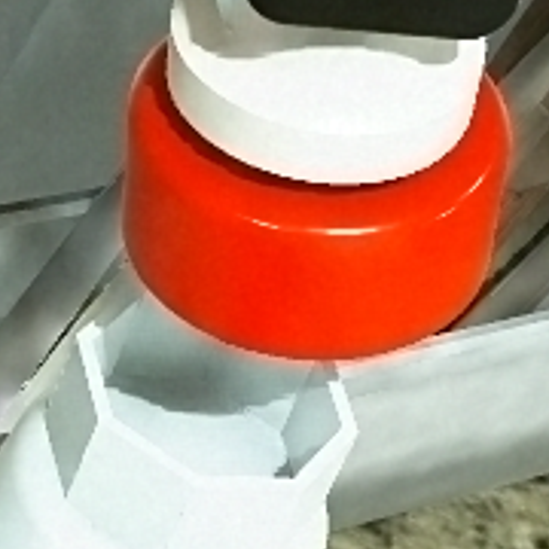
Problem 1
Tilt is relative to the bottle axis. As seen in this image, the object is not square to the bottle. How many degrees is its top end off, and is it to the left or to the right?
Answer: 13 degrees, to the left
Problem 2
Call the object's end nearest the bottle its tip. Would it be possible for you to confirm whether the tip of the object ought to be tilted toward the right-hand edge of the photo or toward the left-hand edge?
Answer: It ought to be tilted toward the left-hand edge.
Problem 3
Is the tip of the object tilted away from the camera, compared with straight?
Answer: Yes
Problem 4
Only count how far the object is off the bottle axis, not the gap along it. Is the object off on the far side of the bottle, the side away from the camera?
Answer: Yes
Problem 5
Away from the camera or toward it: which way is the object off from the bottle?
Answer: away
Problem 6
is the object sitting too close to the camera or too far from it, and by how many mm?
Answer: too far from the camera, 1.3 mm
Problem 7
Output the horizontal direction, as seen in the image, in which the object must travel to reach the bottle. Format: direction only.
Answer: left
